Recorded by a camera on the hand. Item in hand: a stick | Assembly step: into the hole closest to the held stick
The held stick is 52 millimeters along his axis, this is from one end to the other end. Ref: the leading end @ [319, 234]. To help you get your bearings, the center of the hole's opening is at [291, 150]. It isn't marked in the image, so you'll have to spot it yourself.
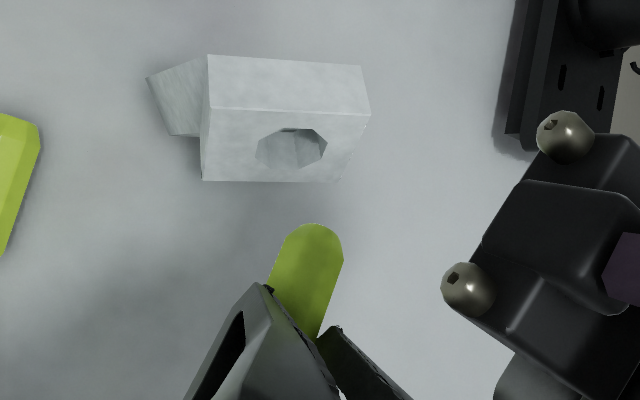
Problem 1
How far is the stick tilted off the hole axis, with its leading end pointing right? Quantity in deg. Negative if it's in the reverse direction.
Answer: 26
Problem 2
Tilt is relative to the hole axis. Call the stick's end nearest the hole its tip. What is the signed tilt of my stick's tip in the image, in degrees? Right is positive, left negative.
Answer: 26°
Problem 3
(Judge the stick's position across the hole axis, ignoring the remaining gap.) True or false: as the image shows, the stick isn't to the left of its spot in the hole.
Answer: True
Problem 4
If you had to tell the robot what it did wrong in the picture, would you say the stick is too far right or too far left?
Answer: I'd say it's too far right.
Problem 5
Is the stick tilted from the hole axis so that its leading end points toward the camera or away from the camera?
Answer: away
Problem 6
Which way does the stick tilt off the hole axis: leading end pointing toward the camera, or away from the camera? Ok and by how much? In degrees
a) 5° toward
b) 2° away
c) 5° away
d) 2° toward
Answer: c
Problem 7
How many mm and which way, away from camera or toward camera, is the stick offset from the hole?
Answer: 1.2 mm away from the camera.
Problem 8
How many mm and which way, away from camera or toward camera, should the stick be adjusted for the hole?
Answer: 1.2 mm toward the camera.
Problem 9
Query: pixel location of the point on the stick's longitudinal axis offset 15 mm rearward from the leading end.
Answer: [303, 276]
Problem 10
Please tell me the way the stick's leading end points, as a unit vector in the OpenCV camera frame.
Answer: [0.32, -0.79, 0.52]
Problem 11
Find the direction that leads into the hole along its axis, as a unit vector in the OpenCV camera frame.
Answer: [-0.13, -0.86, 0.50]
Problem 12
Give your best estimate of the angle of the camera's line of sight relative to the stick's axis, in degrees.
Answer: 62
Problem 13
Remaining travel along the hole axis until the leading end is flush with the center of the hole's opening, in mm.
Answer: 32.1 mm
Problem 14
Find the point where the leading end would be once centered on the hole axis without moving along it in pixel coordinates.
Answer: [302, 235]
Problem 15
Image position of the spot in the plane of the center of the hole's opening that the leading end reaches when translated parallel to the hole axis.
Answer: [307, 149]
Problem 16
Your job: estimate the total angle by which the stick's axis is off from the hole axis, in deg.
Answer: 27
